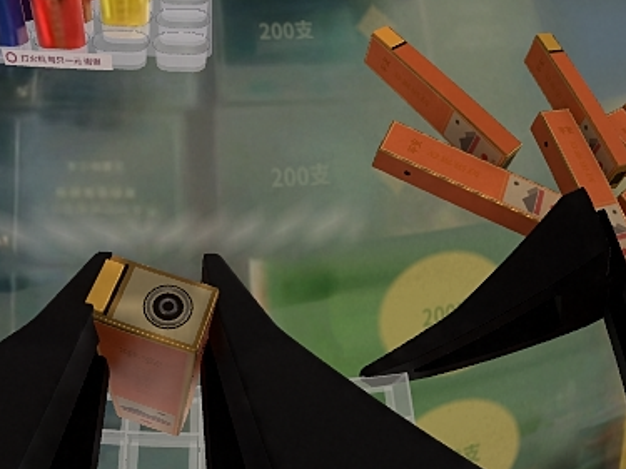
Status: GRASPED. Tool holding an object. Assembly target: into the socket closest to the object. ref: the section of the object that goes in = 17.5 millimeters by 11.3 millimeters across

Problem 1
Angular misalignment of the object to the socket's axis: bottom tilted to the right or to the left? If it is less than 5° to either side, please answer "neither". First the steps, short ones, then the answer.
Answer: Bottom at (154, 408)
50 mm back along its center line: (153, 359)
If it were straight, that would be at (149, 353)
The difference has a component of 4.6 px to the right
At about 5.24 px/mm, that's 4.6 / 5.24 = 0.9 mm
Its top leans asin(0.9 / 50) = 1° that way, so its bottom points to the left
Answer: neither
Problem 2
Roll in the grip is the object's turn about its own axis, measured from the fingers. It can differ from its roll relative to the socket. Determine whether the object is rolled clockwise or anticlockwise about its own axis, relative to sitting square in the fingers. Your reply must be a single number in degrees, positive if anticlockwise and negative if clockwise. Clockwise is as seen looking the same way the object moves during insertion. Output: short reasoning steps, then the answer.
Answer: Across its bottom, its midline runs from (123, 397) to (185, 418)
Square in the fingers, that would run from (121, 407) to (187, 409)
So it's rolled about 19° clockwise
Answer: -19
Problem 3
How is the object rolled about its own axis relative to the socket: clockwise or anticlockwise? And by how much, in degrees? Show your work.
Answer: Across its bottom, its midline runs from (123, 397) to (185, 418)
Matched to the socket, that would run from (121, 407) to (187, 408)
So it's rolled about 19° clockwise
Answer: Clockwise, 19°
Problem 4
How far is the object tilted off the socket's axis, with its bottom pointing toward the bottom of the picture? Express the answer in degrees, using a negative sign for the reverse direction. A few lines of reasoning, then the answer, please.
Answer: Bottom at (154, 408)
50 mm back along its center line: (153, 359)
If it were straight, that would be at (149, 353)
The difference has a component of 5.4 px toward the bottom of the picture
At about 4.7 px/mm, that's 5.4 / 4.7 = 1.1 mm
Its top leans asin(1.1 / 50) = 1° that way, so its bottom points toward the top of the picture
Answer: -1
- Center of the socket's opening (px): (164, 410)
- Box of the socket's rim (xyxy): [129, 387, 199, 432]
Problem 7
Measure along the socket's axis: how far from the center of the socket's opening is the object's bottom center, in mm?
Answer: Hard to tell from nearly end-on: probably 0 to 9 mm. A side view would help.
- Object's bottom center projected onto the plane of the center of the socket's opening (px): (154, 409)
